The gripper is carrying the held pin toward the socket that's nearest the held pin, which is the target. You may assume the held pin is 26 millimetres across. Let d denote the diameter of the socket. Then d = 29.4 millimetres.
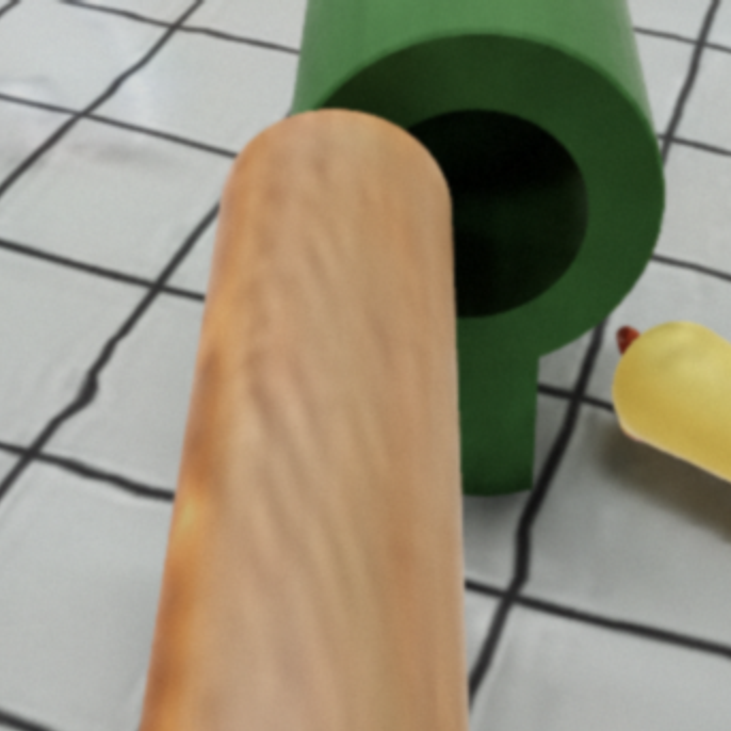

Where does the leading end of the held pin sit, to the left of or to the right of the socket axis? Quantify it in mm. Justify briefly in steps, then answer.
Leading end at [336, 211], socket at [470, 220]
Gap along the axis ≈ 14.0 mm
Pushed straight in, it lands at [342, 147]
Its miss has a component of 129.9 px to the left
Scale that way ≈ 8.13 px/mm
Offset = 129.9 / 8.13 = 16.0 mm
Final answer: 16.0 mm left
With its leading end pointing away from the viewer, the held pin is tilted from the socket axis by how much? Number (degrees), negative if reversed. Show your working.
If it were straight, the held pin would be seen about 32° from end-on
It's seen about 33° from end-on
Its rear end leans 33 - 32 = 1° away from the viewer, so its leading end points toward the viewer
Final answer: -1
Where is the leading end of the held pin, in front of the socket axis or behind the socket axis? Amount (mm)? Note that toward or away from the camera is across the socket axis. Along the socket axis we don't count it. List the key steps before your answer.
Leading end at [336, 211], socket at [470, 220]
Gap along the axis ≈ 14.0 mm
Pushed straight in, it lands at [342, 147]
Its miss has a component of 71.2 px toward the viewer
Scale that way ≈ 7.37 px/mm
Offset = 71.2 / 7.37 = 9.7 mm
Final answer: 9.7 mm in front
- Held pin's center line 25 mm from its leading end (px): [327, 352]
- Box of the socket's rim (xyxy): [353, 109, 588, 317]
